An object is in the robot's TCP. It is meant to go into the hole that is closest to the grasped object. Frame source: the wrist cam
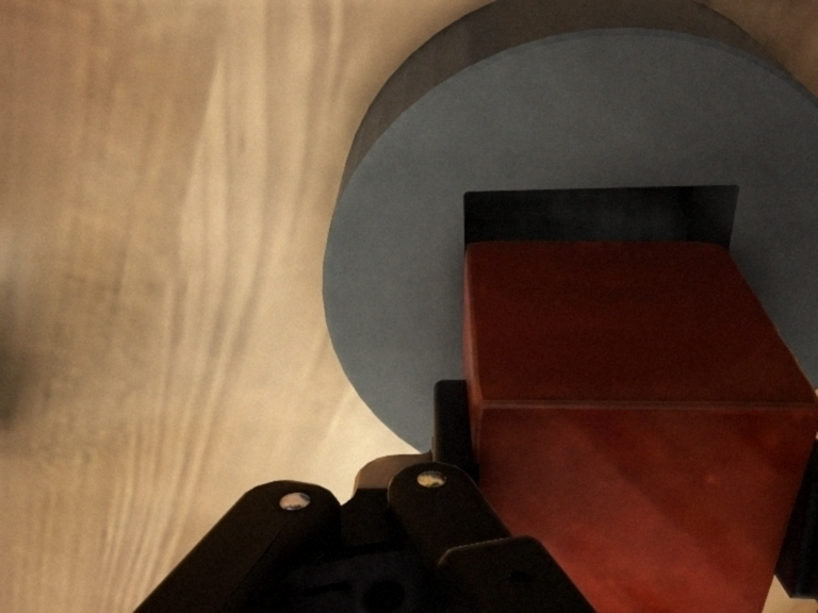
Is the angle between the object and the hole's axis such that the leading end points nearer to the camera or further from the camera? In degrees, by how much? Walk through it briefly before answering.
If it were straight, the object would be seen about 37° from end-on
It's seen about 36° from end-on
Its tail end leans 37 - 36 = 1° nearer to the camera, so its leading end points further from the camera
Answer: 1° further

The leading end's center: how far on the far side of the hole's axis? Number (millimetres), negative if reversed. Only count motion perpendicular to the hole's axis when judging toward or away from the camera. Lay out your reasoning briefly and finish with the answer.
Leading end at [582, 345], hole at [591, 303]
Gap along the axis ≈ 0.7 mm
Pushed straight in, it lands at [581, 343]
Its miss has a component of 37.5 px further from the camera
Scale that way ≈ 3.98 px/mm
Offset = 37.5 / 3.98 = 9.4 mm
Answer: 9.4

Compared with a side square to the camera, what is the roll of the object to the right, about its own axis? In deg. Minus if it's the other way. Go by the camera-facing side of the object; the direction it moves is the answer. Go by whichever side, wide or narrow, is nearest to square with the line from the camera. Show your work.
Across its leading end, its midline runs from [462, 345] to [703, 346]
Square to the camera, that would run from [466, 372] to [703, 317]
So it's rolled about 16° to the right
Answer: 16

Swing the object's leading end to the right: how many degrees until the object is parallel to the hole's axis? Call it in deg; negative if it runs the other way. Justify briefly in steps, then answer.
Leading end at [582, 345]
50 mm back along its center line: [626, 525]
If it were straight, that would be at [623, 530]
The difference has a component of 4.5 px to the right
At about 6.44 px/mm, that's 4.5 / 6.44 = 0.7 mm
Its tail end leans asin(0.7 / 50) = 1° that way, so its leading end points to the left
Answer: 1

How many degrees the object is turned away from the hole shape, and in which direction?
2° clockwise

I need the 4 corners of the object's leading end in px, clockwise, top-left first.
[464, 238], [724, 238], [684, 438], [460, 436]

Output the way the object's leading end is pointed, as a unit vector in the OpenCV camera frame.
[0.03, -0.53, 0.85]

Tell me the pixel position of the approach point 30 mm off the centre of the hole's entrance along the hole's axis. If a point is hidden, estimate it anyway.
[616, 398]
